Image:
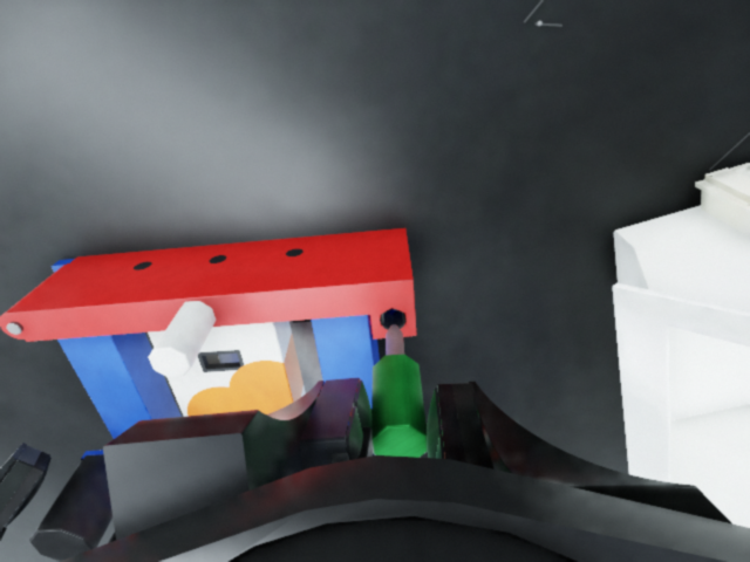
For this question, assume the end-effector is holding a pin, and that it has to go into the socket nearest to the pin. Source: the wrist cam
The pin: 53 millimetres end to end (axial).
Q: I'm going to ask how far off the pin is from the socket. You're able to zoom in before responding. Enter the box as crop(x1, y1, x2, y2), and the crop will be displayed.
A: crop(340, 280, 460, 400)
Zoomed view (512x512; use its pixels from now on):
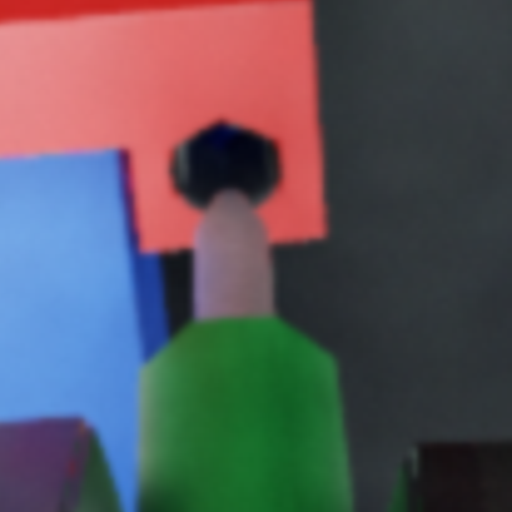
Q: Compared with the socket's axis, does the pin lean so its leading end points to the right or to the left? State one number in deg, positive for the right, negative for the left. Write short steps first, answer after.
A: Leading end at (229, 202)
30 mm back along its center line: (241, 444)
If it were straight, that would be at (244, 460)
The difference has a component of 2.3 px to the left
At about 14.36 px/mm, that's 2.3 / 14.36 = 0.2 mm
Its back end leans asin(0.2 / 30) = 0° that way
Answer: 0
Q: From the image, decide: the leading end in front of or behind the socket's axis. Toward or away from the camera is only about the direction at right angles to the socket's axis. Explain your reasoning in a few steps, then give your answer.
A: Leading end at (229, 202), socket at (225, 172)
Gap along the axis ≈ 2.0 mm
Pushed straight in, it lands at (228, 188)
Its miss has a component of 16.0 px away from the viewer
Scale that way ≈ 9.66 px/mm
Offset = 16.0 / 9.66 = 1.7 mm
Answer: behind
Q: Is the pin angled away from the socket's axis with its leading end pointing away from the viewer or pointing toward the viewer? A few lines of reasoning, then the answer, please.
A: If it were straight, the pin would be seen about 37° from end-on
It's seen about 34° from end-on
Its back end leans 37 - 34 = 3° toward the viewer, so its leading end points away from the viewer
Answer: away
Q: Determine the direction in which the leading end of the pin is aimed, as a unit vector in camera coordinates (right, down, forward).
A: [0.01, -0.47, 0.88]
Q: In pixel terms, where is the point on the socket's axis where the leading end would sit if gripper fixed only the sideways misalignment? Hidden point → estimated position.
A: (226, 186)
